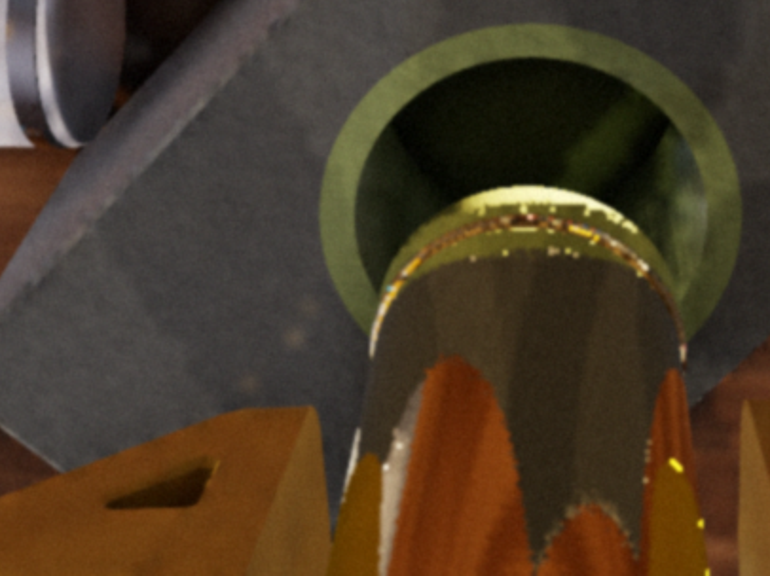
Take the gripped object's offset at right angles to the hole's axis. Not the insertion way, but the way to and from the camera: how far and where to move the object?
4 mm closer to the camera
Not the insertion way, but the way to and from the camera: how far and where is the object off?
4 mm too far from the camera
